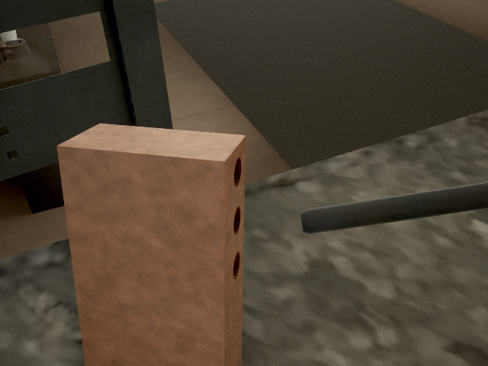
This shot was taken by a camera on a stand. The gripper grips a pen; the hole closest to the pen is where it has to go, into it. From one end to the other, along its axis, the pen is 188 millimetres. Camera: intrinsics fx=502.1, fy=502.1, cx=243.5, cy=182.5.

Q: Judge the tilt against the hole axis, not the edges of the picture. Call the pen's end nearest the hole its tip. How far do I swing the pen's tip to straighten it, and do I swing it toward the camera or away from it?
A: 4°, away from the camera

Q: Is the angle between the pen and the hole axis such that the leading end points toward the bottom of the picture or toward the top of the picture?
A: Down
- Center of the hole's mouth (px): [237, 220]
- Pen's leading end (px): [301, 222]
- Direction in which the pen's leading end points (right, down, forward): [-0.98, 0.16, 0.12]
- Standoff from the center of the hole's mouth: 20 mm
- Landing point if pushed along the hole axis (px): [236, 215]
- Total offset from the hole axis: 2 mm
